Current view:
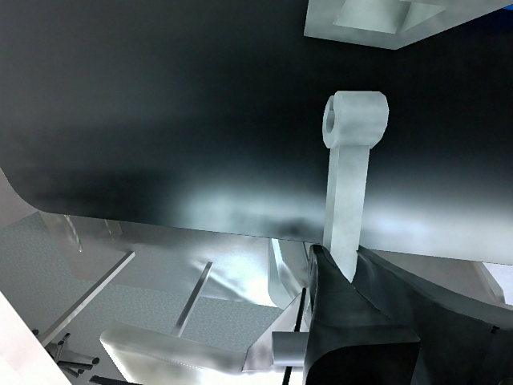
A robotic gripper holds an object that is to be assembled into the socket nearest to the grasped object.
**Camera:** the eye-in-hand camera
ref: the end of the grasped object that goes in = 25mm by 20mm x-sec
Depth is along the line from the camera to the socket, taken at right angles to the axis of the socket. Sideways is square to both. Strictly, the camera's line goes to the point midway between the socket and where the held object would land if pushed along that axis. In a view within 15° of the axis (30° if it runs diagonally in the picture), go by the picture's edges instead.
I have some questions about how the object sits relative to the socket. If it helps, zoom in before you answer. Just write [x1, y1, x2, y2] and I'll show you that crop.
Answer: [193, 0, 513, 320]
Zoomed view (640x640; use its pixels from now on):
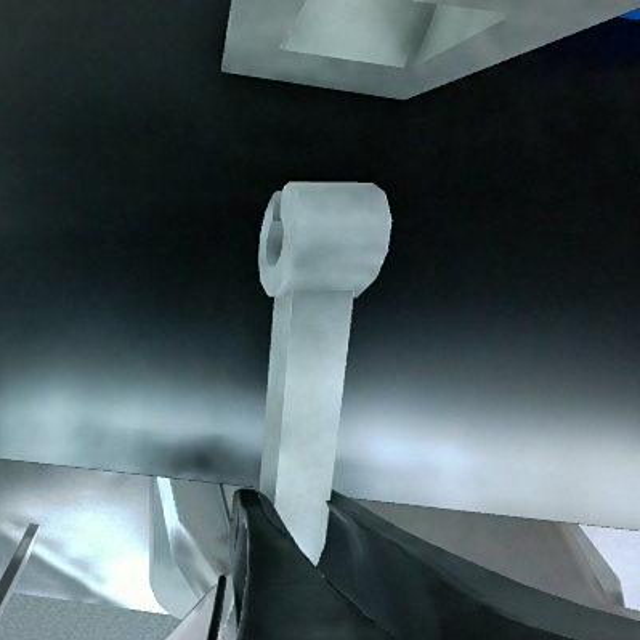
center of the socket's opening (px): (371,35)
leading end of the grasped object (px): (322,187)
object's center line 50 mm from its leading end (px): (301,400)
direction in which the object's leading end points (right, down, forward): [0.01, -0.98, -0.20]
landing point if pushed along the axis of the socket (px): (362,67)
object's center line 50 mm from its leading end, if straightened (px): (257,380)

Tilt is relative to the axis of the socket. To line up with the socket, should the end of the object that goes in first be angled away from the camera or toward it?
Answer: toward

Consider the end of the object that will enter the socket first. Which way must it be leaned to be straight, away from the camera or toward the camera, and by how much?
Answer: Toward the camera, 12°

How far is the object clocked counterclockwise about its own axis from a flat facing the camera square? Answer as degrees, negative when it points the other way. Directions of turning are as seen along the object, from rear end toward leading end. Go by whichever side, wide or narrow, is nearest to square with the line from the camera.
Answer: -23

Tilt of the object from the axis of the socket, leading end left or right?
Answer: left

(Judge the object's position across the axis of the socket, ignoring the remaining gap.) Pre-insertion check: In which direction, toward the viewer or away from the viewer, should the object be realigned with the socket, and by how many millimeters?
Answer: Toward the viewer, 19.7 mm

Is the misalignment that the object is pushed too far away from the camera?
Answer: Yes

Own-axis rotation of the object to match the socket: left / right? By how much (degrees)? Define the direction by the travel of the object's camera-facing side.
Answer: left, 8°

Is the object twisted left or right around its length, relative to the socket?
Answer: right
